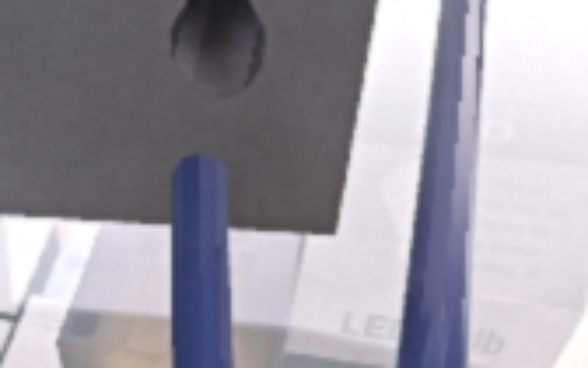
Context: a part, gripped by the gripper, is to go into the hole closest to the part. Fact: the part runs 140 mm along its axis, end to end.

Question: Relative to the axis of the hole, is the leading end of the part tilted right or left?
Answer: Left
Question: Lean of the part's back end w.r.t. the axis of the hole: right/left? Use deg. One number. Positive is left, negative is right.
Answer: -12
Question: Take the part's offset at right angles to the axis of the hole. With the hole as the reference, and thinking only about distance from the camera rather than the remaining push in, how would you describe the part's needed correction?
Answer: Closer to the camera
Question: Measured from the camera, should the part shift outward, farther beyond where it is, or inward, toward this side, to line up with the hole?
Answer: Inward
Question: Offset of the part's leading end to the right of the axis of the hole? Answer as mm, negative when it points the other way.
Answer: +1.7
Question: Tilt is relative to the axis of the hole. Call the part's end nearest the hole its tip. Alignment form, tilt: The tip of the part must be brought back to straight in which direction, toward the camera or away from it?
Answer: The tip must be brought back 9° away from the camera.
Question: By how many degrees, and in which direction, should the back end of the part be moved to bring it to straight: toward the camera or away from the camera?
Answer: 9°, toward the camera
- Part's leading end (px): (198, 177)
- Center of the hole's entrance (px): (217, 47)
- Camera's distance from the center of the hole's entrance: 14.4 cm
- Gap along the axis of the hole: 20.0 mm
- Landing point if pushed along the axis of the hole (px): (219, 87)
